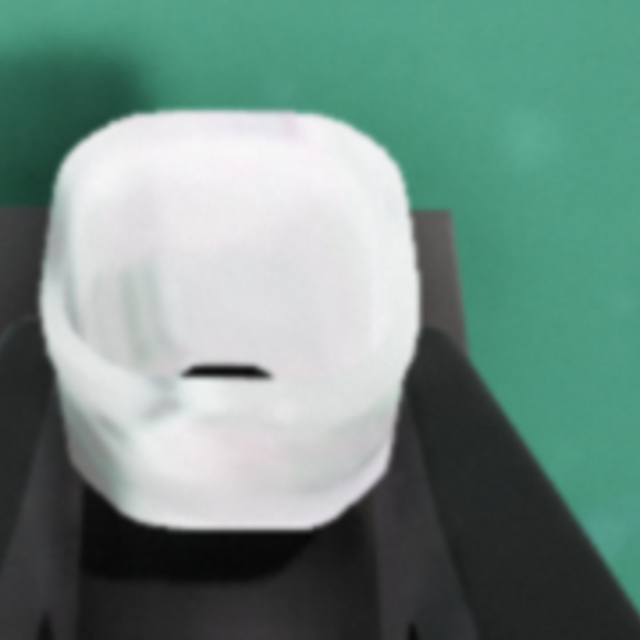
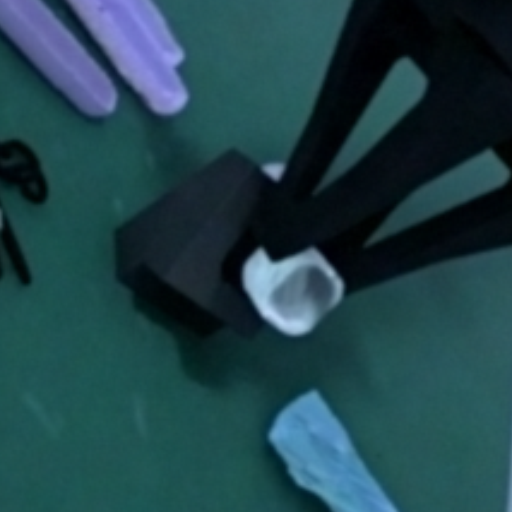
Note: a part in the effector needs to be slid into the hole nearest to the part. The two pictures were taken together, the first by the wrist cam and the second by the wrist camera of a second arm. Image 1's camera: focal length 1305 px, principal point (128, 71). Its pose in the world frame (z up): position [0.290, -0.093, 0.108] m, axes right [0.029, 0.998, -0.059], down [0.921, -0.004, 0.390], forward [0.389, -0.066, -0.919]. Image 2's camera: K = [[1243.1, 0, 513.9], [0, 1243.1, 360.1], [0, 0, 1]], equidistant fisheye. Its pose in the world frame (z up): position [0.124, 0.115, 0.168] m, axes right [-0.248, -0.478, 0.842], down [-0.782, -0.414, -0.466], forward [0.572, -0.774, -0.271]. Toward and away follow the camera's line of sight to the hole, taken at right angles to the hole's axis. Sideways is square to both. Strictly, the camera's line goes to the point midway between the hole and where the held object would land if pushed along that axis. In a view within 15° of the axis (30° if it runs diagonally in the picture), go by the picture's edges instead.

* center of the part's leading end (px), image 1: (226, 410)
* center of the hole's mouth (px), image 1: (178, 433)
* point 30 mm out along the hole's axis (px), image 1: (164, 211)
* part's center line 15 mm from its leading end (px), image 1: (228, 257)
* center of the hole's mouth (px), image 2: (258, 261)
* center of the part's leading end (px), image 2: (277, 263)
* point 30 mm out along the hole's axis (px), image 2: (316, 308)
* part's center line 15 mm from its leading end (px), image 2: (299, 294)
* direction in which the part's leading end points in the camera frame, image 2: [-0.52, -0.58, 0.63]
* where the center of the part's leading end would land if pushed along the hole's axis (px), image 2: (257, 247)
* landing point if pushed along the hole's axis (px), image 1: (226, 473)
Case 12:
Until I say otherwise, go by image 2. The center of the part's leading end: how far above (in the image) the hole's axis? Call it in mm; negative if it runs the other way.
+3
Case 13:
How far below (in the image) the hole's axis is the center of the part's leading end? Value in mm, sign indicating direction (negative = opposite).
-3
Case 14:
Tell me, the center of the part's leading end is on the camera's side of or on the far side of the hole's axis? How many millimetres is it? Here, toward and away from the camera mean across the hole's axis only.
camera's side, 3 mm
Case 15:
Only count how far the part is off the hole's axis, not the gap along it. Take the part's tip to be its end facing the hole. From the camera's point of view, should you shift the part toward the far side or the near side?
The far side
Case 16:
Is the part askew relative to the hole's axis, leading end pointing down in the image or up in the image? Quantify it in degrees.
up, 10°
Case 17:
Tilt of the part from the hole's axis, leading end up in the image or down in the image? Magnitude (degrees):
up, 10°
